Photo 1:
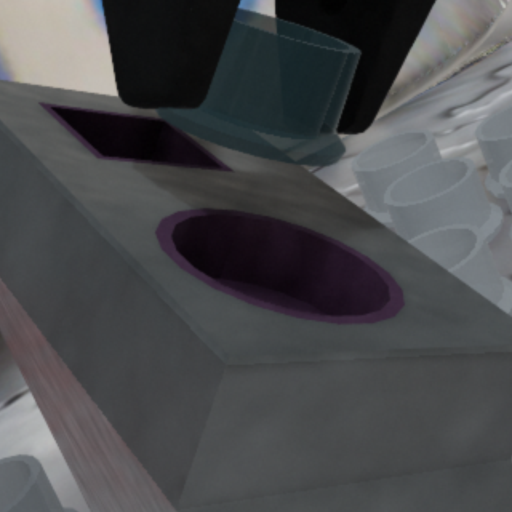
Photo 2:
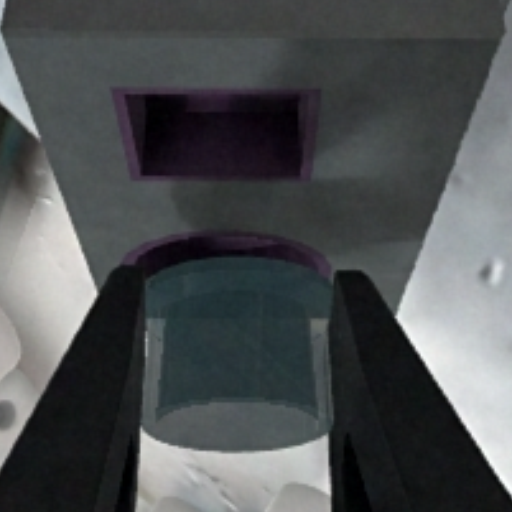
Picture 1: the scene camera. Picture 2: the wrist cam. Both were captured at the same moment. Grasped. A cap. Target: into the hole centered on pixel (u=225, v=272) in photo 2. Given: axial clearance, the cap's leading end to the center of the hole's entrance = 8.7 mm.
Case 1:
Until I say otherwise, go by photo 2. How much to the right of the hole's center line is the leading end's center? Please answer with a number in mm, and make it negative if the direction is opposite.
+1
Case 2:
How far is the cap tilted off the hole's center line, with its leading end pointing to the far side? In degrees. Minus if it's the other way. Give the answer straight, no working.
+2.9
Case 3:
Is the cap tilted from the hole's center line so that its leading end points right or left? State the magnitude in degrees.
Left, 0.7 degrees
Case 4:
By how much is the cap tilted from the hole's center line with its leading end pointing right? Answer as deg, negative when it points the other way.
-0.7
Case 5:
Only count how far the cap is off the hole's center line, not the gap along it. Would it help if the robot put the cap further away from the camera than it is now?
Yes
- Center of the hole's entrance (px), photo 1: (283, 262)
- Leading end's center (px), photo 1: (248, 133)
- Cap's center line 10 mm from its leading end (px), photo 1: (274, 52)
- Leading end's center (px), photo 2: (237, 299)
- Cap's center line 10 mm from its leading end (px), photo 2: (237, 395)
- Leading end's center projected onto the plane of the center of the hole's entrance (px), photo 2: (238, 223)
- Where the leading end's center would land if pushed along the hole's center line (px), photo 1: (224, 202)
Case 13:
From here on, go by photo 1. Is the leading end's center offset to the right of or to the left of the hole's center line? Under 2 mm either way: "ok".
Left
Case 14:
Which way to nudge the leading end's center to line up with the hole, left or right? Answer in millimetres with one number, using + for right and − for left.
+8
